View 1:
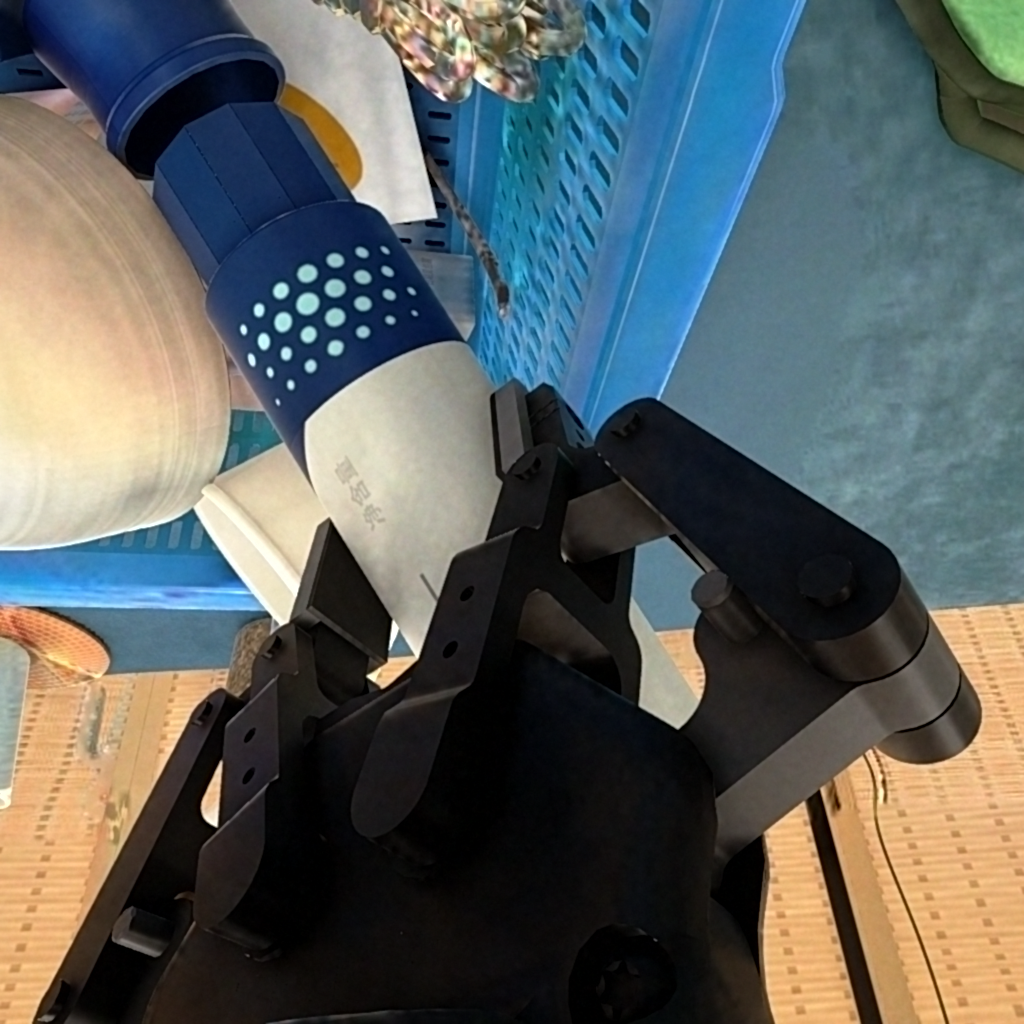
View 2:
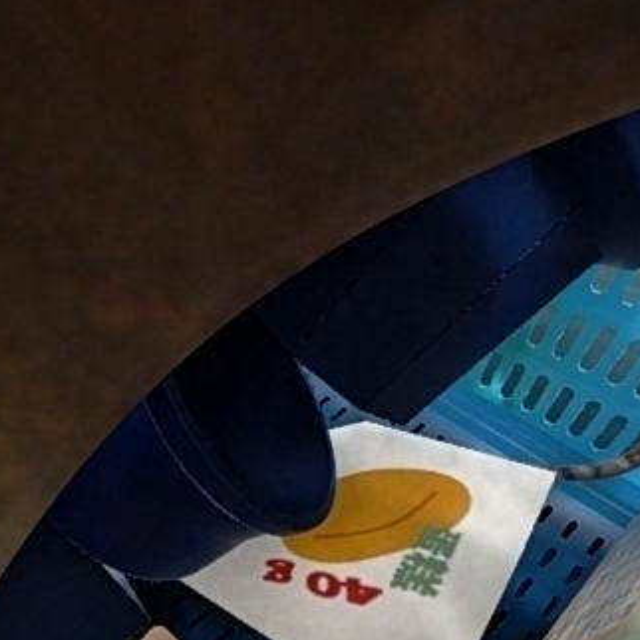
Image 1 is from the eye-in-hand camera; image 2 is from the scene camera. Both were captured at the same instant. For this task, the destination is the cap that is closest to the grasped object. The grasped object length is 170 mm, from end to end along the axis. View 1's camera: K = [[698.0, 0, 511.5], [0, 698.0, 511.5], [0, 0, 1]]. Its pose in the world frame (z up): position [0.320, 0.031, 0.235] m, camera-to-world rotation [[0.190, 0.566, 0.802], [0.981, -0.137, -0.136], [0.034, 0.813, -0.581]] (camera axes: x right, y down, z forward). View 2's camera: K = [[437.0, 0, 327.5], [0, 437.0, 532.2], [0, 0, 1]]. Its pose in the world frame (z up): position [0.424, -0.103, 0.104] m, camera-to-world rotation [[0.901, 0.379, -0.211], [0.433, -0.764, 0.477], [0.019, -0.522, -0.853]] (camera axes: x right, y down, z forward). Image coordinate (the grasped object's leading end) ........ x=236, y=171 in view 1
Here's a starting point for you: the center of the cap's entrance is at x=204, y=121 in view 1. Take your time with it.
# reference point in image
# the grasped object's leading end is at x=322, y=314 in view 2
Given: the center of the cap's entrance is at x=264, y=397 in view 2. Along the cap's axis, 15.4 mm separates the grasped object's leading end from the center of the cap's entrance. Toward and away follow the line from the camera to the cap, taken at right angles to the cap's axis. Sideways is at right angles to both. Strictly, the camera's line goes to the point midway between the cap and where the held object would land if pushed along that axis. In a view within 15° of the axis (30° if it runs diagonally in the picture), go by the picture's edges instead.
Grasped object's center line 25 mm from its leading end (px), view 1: x=288, y=254
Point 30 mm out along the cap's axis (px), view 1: x=279, y=229
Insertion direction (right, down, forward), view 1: [-0.55, -0.81, -0.22]
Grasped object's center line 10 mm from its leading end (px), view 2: x=370, y=257
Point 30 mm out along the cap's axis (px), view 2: x=432, y=302
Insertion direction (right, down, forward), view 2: [-0.85, 0.31, 0.43]
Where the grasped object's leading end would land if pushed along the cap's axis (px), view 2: x=243, y=363
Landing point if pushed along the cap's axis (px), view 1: x=195, y=113
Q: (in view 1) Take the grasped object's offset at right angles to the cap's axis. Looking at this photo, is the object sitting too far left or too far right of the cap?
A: It's sitting too far left.
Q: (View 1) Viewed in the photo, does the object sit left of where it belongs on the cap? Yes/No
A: Yes
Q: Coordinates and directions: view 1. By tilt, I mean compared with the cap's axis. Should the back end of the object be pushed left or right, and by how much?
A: Right, 2.3°
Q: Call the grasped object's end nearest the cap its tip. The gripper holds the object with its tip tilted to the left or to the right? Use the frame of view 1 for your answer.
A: The tip is tilted to the right.
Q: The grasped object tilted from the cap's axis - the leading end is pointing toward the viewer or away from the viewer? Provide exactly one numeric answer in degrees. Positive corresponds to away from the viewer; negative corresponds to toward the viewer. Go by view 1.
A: +16.8
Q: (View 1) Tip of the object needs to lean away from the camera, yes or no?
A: No
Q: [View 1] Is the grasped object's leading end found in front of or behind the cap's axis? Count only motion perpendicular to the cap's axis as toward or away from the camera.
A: In front
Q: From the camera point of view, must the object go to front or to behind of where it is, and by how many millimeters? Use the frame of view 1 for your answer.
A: To behind, 6.2 mm
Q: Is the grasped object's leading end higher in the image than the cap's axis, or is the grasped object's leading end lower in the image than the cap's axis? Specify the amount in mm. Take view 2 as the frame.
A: Higher, 6.2 mm
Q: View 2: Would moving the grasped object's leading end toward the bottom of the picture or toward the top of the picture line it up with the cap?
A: Down
